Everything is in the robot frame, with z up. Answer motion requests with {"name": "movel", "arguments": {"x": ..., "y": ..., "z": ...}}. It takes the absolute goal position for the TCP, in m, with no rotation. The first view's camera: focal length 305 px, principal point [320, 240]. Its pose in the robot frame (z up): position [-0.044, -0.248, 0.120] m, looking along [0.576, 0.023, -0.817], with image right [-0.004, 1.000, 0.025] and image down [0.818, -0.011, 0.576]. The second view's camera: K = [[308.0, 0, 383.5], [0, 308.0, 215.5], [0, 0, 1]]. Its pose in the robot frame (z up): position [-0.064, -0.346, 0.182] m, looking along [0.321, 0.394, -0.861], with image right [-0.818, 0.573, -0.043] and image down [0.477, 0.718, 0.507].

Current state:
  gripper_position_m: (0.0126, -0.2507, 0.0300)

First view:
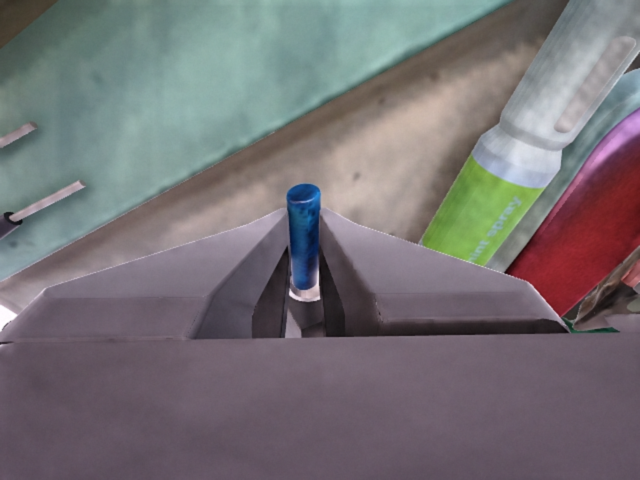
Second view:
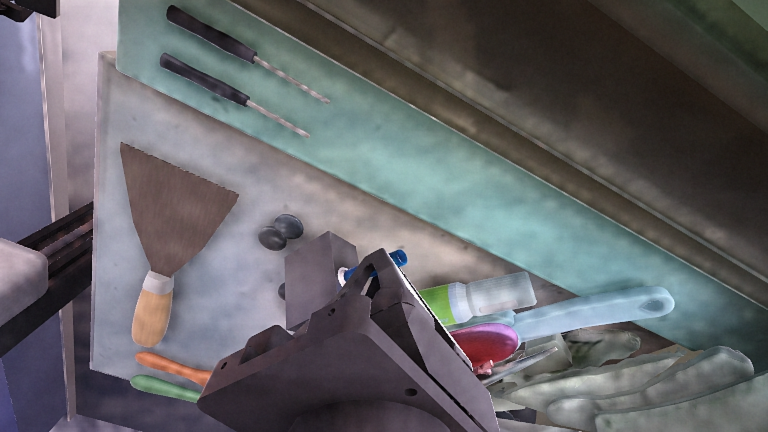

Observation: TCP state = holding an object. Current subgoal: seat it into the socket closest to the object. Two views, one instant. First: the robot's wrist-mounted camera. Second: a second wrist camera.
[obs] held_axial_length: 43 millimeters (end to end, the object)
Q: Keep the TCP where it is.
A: {"name": "movel", "arguments": {"x": 0.0126, "y": -0.2507, "z": 0.0300}}

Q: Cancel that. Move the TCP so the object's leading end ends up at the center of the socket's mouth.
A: {"name": "movel", "arguments": {"x": 0.0146, "y": -0.2490, "z": 0.0295}}
